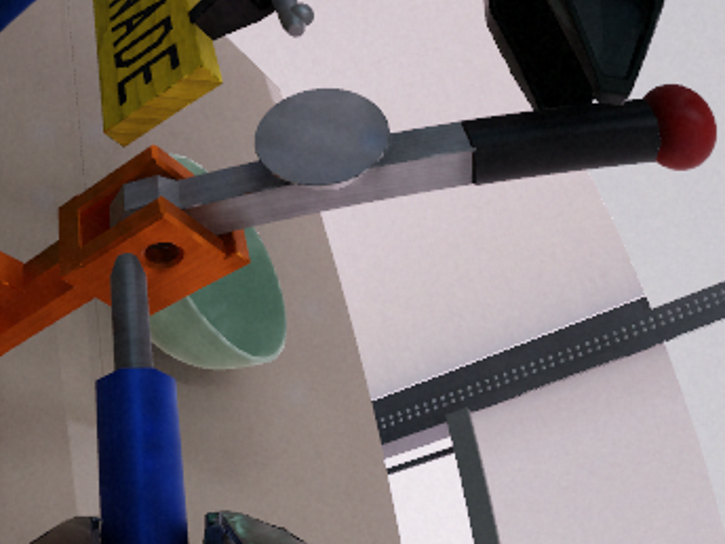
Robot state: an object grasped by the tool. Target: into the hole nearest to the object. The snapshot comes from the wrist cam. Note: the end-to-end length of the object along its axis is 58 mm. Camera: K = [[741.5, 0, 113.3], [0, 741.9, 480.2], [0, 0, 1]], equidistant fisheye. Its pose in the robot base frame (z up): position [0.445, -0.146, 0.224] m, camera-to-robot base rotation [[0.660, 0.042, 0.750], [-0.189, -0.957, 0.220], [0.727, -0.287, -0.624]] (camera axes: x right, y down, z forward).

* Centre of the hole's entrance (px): [162, 255]
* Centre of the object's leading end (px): [126, 258]
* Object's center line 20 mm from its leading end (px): [133, 360]
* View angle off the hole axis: 53°
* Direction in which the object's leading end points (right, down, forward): [-0.04, -0.94, 0.34]
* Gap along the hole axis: 7 mm
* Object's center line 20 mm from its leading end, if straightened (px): [135, 361]
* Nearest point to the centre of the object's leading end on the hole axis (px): [165, 285]
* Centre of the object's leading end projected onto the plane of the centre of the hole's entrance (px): [124, 227]
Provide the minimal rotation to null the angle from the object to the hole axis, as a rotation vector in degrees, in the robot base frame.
[0, 0, 1]
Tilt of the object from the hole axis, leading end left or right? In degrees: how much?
1° right
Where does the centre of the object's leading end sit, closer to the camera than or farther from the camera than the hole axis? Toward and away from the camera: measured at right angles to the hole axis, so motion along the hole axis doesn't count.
Closer
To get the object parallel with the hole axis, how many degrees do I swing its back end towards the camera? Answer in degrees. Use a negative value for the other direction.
0
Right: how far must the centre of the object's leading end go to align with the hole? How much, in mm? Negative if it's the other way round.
6
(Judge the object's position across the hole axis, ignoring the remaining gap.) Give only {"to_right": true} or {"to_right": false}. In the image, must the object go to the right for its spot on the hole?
{"to_right": true}
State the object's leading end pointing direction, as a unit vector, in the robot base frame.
[0.19, 0.98, 0.02]
